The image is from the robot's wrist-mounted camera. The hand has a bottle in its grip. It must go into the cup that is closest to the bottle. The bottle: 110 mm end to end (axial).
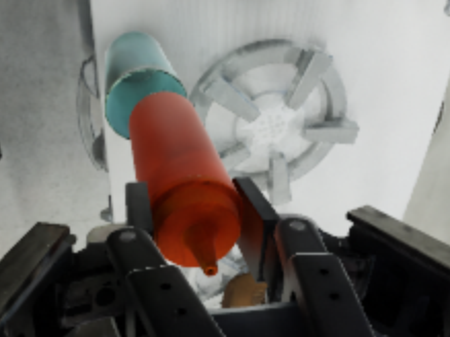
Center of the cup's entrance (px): (146, 107)
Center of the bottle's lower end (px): (163, 123)
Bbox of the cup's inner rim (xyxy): [106, 70, 186, 140]
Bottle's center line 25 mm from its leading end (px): (170, 146)
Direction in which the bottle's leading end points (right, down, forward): [-0.05, -0.45, 0.89]
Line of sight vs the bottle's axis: 25°
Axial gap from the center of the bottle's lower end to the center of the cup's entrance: 34.0 mm
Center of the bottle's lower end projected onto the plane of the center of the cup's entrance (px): (153, 90)
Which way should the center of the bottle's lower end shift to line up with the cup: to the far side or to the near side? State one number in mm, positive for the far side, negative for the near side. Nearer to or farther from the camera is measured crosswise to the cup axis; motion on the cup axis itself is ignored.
9.0
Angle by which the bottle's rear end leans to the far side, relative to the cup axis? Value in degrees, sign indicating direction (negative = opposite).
-9
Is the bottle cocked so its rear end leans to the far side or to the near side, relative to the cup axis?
Near side
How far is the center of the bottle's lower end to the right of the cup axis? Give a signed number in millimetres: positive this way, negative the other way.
6.0
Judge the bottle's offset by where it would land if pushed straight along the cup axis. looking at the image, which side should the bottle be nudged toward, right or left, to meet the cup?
left
